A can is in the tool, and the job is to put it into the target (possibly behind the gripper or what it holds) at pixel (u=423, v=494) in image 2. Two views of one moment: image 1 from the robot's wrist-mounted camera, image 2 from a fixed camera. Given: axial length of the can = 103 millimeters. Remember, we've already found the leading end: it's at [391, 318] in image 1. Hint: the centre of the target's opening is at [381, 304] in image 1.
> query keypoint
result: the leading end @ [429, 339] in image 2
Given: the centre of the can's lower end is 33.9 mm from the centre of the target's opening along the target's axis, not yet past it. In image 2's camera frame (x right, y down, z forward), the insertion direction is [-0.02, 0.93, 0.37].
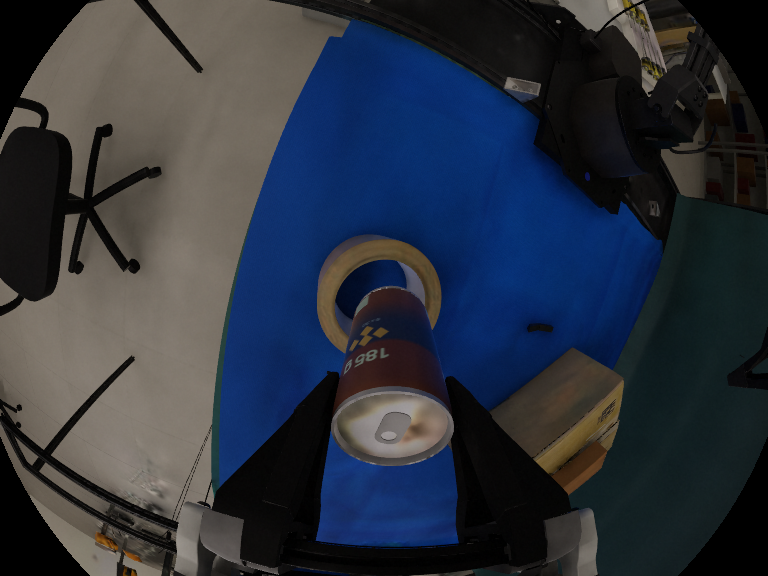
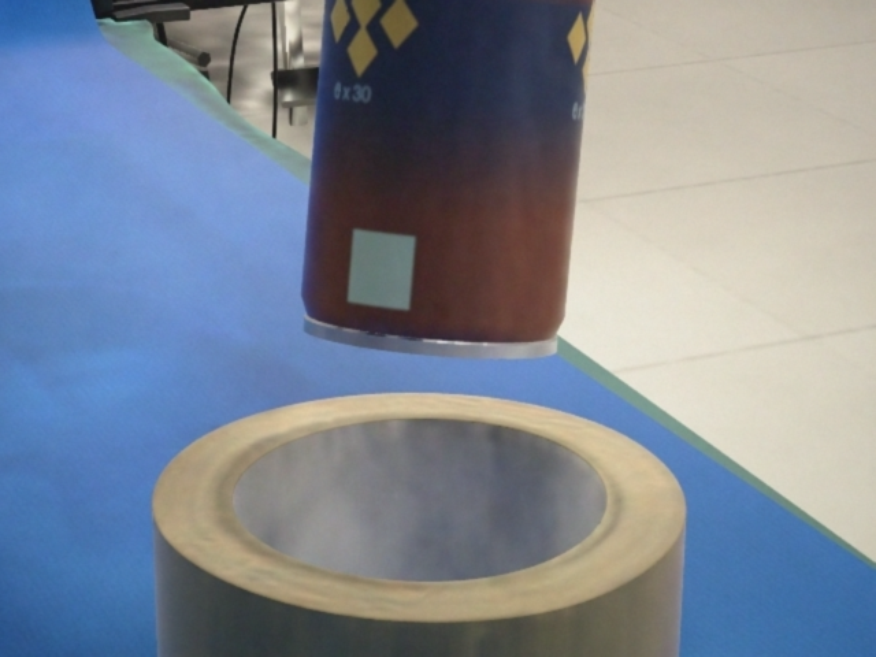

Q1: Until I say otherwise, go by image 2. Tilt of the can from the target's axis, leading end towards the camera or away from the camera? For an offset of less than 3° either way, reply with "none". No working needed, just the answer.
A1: Towards
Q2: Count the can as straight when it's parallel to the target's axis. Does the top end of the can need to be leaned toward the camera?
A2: Yes
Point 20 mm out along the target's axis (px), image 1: [386, 312]
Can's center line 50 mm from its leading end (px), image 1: [391, 360]
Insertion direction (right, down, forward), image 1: [-0.22, -0.26, 0.94]
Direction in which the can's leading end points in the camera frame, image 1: [0.01, -0.38, 0.93]
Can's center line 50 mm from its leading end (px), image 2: [452, 86]
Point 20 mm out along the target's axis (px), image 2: [425, 403]
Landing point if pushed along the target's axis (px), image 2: [426, 494]
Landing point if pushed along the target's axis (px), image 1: [381, 303]
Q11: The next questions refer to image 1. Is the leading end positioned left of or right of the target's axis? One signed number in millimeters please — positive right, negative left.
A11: -0.3
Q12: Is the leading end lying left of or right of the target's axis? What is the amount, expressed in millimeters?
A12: Left, 0.3 mm
